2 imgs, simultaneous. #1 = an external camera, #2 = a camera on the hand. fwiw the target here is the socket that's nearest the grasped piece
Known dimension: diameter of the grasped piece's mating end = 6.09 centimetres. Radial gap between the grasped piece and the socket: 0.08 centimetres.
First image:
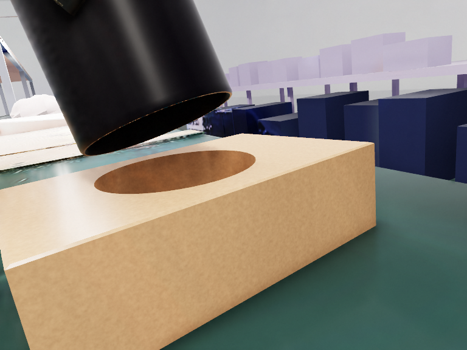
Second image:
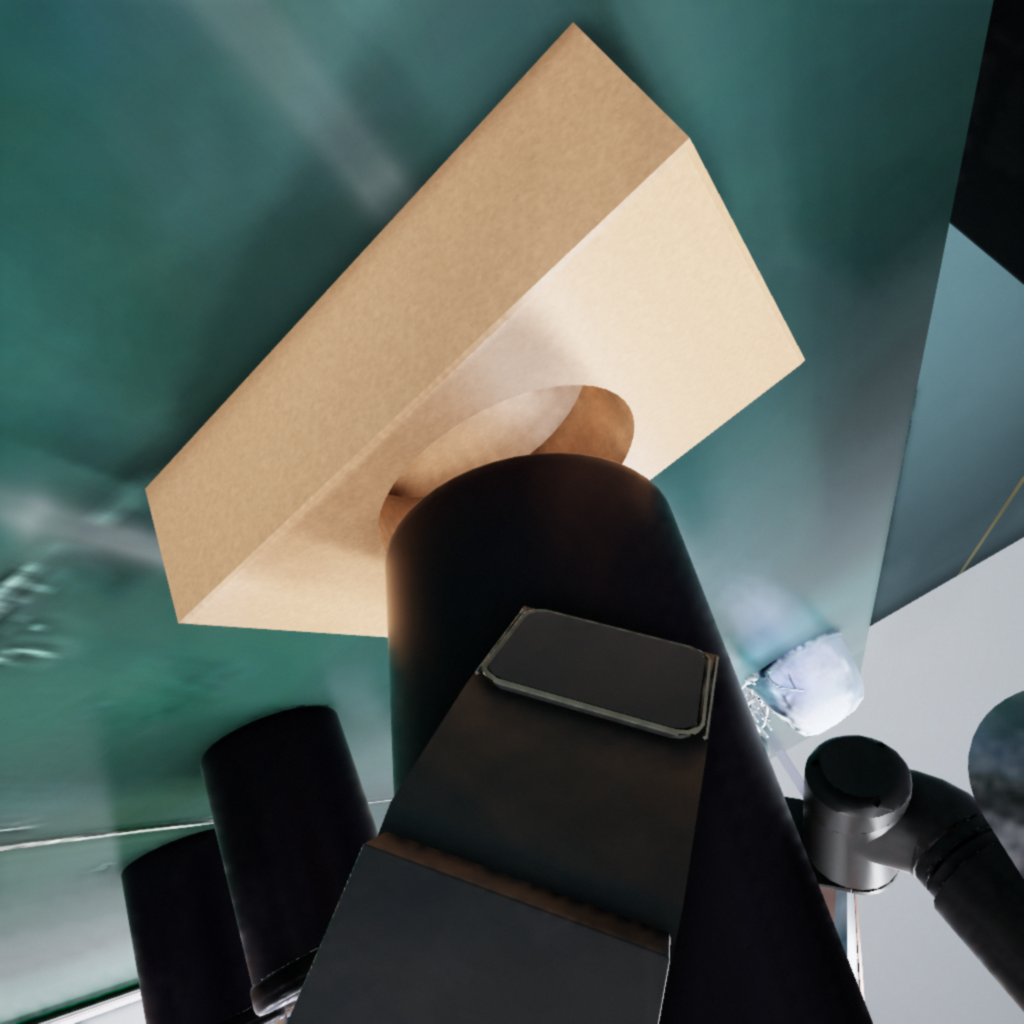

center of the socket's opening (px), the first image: [177, 167]
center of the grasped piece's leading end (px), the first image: [160, 125]
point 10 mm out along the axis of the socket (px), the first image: [172, 143]
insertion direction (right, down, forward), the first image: [0.12, 0.96, 0.26]
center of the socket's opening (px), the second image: [511, 487]
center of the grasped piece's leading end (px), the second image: [531, 555]
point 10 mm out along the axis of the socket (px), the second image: [531, 522]
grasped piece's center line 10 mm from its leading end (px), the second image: [539, 594]
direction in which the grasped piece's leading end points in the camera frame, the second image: [-0.15, -0.75, 0.65]
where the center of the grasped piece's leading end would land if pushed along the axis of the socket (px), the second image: [496, 492]
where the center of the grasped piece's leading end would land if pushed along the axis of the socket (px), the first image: [168, 168]
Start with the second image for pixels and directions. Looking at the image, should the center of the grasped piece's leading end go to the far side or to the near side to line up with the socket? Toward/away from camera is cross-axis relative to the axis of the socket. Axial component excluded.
far side
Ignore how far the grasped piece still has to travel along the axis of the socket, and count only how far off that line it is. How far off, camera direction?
1 mm too close to the camera.
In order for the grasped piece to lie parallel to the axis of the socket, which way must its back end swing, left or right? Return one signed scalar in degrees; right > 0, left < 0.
13
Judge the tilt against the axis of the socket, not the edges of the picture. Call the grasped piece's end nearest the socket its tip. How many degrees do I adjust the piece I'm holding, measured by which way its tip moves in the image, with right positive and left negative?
-13°
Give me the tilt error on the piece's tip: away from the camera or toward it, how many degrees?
Away from the camera, 14°
